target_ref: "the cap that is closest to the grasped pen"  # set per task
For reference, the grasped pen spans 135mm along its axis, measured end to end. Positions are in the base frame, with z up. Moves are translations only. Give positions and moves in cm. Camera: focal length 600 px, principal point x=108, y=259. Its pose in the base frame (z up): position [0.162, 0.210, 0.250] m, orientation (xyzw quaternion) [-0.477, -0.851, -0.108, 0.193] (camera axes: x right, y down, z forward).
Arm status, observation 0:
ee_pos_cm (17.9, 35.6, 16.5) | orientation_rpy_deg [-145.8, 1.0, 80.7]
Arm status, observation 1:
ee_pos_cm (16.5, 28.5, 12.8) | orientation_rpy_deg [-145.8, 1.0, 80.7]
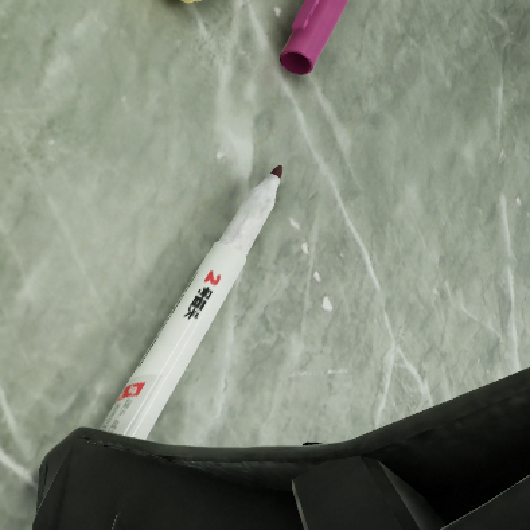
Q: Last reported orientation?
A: [-145.8, 1.0, 80.7]

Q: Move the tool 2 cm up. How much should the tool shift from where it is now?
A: (0.0, 0.0, 2.0)

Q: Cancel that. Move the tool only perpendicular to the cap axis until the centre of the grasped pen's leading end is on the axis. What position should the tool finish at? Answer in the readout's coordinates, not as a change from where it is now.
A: (16.5, 27.5, 12.5)
